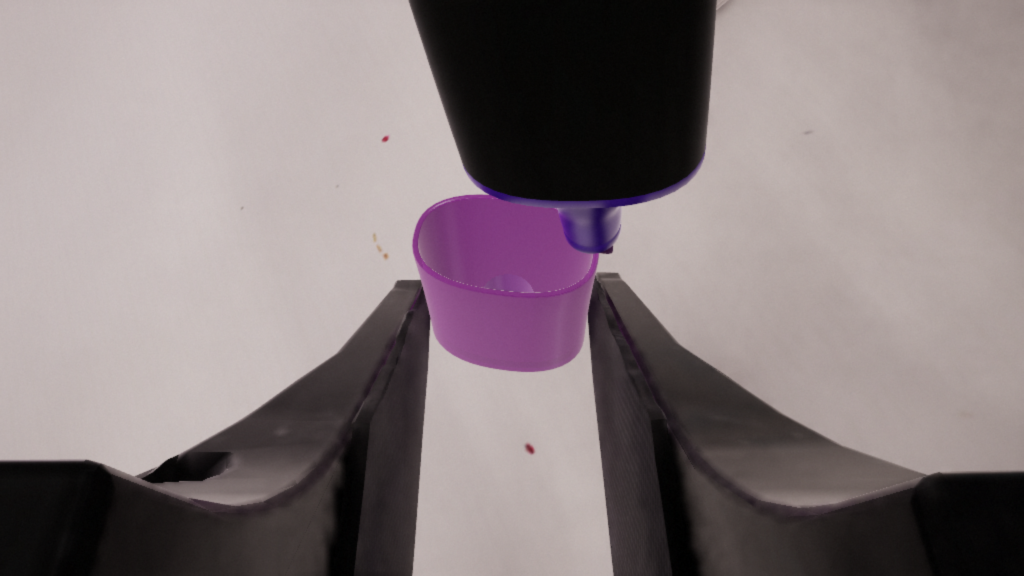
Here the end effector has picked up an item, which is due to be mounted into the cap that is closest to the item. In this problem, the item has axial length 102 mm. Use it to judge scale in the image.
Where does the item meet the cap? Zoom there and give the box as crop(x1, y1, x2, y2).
crop(450, 10, 970, 530)
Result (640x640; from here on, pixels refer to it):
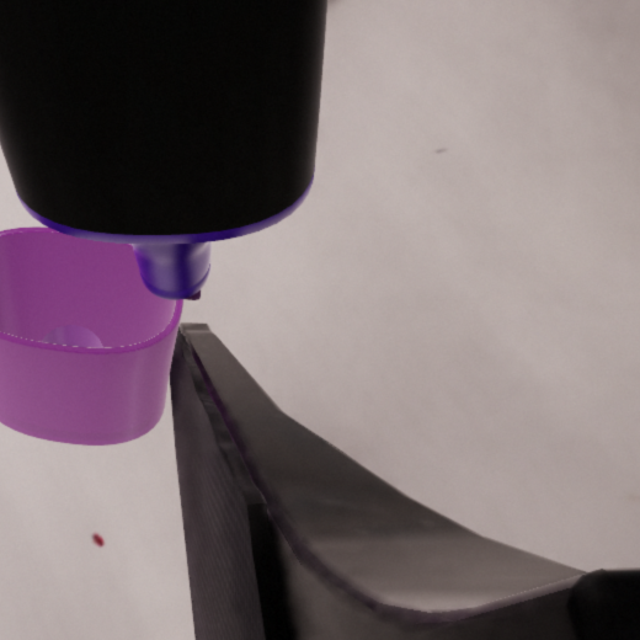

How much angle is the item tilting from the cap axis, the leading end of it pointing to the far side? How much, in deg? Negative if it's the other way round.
+1

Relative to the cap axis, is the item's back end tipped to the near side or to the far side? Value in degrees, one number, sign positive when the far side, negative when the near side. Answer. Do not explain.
-1

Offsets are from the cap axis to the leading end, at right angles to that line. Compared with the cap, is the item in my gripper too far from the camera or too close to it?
It's too close to the camera.

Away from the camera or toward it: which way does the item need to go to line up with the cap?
away

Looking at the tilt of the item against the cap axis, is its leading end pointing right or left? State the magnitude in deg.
Right, 8 degrees

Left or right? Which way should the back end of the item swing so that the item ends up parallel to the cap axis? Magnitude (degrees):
Right, 8 degrees

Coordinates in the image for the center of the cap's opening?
[68, 287]

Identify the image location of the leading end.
[180, 296]

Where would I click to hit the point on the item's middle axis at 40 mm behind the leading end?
[150, 66]

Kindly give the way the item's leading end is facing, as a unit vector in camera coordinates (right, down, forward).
[0.15, 0.43, 0.89]

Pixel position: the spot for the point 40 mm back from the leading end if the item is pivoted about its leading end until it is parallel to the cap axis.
[216, 56]

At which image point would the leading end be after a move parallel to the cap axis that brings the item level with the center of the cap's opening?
[178, 306]
